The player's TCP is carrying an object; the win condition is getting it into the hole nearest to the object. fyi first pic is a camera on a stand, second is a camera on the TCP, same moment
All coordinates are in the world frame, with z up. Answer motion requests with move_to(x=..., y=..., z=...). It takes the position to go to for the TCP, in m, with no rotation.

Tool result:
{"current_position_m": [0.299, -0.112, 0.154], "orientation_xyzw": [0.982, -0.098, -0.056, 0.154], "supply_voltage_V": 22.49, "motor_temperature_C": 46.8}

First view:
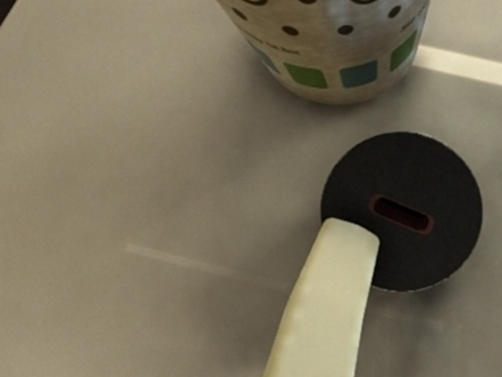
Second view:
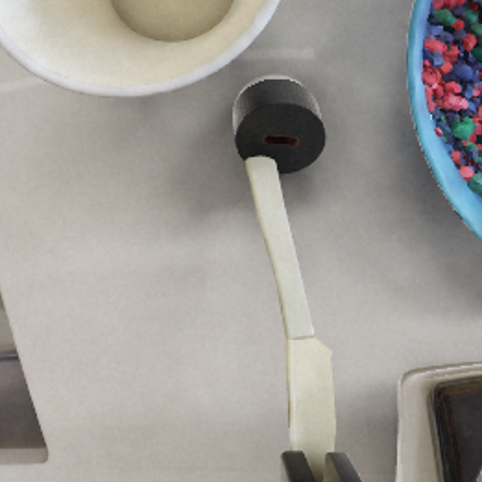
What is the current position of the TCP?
[0.299, -0.112, 0.154]
